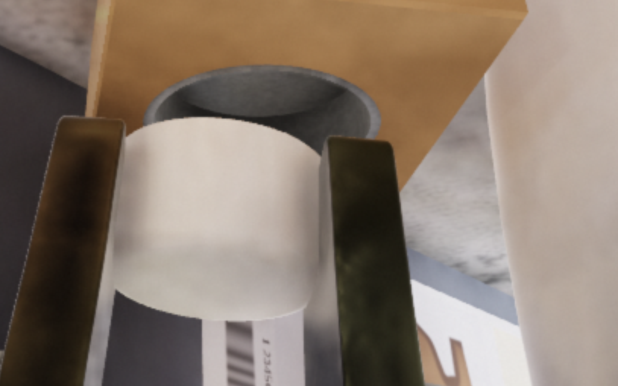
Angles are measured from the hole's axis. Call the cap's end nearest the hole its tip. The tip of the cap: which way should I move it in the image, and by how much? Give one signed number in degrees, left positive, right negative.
5°
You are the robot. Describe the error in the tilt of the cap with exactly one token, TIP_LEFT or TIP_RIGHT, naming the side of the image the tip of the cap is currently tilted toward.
TIP_RIGHT
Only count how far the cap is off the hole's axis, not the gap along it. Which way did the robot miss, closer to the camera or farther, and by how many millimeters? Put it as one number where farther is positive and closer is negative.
+1.4 mm
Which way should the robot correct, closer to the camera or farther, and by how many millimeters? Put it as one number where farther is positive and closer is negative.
-1.4 mm
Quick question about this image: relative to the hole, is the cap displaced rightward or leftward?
It's displaced leftward.
